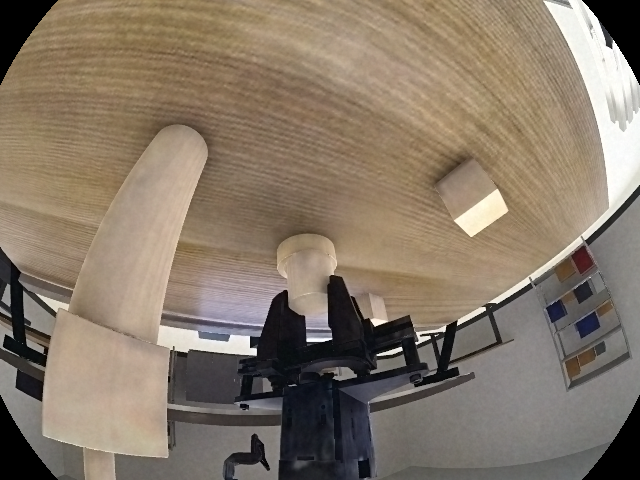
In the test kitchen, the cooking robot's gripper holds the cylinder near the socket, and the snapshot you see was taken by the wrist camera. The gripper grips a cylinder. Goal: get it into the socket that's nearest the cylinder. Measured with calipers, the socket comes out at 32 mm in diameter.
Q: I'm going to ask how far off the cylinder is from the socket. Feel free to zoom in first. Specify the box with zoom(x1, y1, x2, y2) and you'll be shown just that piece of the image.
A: zoom(260, 200, 380, 320)
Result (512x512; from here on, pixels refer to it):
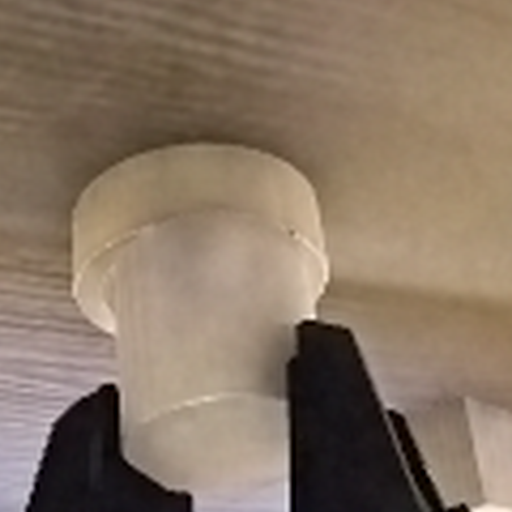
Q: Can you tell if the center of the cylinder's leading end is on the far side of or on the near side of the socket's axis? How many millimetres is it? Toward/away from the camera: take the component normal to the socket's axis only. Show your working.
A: Leading end at (209, 272), socket at (201, 291)
Gap along the axis ≈ 3.2 mm
Pushed straight in, it lands at (208, 254)
Its miss has a component of 36.3 px to the near side
Scale that way ≈ 3.26 px/mm
Offset = 36.3 / 3.26 = 11.1 mm
Answer: near side, 11.1 mm
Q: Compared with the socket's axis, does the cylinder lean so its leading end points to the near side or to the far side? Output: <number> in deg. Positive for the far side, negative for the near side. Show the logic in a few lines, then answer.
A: Leading end at (209, 272)
30 mm back along its center line: (229, 445)
If it were straight, that would be at (227, 454)
The difference has a component of 8.0 px to the near side
At about 2.65 px/mm, that's 8.0 / 2.65 = 3.0 mm
Its rear end leans asin(3.0 / 30) = 6° that way, so its leading end points to the far side
Answer: +6
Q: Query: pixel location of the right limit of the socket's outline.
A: (301, 282)
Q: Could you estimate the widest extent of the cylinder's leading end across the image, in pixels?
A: 190 px
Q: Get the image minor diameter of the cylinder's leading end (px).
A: 116 px
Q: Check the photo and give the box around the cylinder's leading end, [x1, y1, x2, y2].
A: [114, 209, 304, 326]
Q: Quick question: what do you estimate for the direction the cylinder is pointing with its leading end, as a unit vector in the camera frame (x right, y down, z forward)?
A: [-0.11, -0.73, 0.67]
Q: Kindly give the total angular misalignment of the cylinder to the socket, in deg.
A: 6 deg
